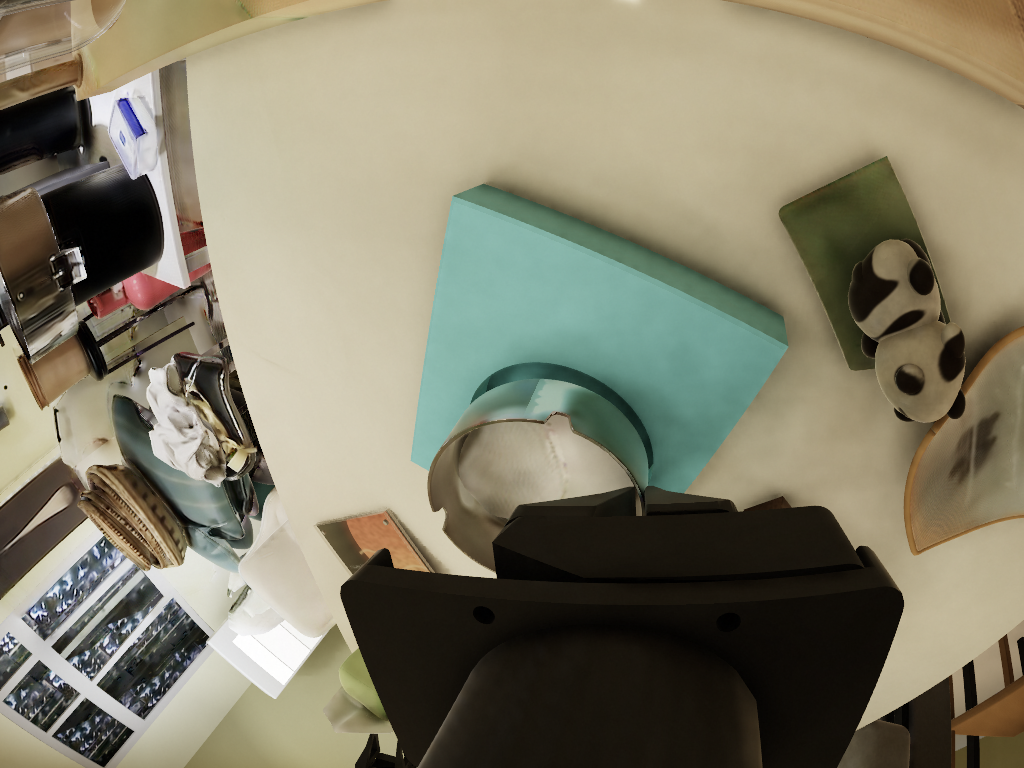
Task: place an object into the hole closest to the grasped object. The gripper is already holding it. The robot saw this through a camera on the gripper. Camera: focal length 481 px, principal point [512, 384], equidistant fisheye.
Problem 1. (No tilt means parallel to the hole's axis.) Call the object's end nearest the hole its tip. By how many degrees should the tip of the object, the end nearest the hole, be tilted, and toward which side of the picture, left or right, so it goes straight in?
7.0° to the right
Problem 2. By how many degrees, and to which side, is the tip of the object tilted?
7.0° to the left
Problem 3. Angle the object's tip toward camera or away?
toward
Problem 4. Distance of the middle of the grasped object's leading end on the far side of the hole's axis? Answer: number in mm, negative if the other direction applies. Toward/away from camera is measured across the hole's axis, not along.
0.4
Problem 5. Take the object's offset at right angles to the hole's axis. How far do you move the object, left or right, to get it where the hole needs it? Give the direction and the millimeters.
0.7 mm left
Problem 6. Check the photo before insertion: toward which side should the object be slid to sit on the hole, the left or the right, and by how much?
The left, 0.7 mm
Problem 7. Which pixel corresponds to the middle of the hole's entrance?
[555, 448]
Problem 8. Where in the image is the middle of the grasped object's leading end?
[548, 465]
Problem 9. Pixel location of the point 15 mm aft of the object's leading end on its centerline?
[540, 488]
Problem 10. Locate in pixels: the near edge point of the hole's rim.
[594, 377]
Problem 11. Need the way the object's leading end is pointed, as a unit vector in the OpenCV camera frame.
[0.25, -0.45, 0.86]
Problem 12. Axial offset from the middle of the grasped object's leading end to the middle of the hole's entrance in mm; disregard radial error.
10.2 mm
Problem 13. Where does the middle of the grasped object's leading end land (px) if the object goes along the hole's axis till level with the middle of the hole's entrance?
[556, 450]
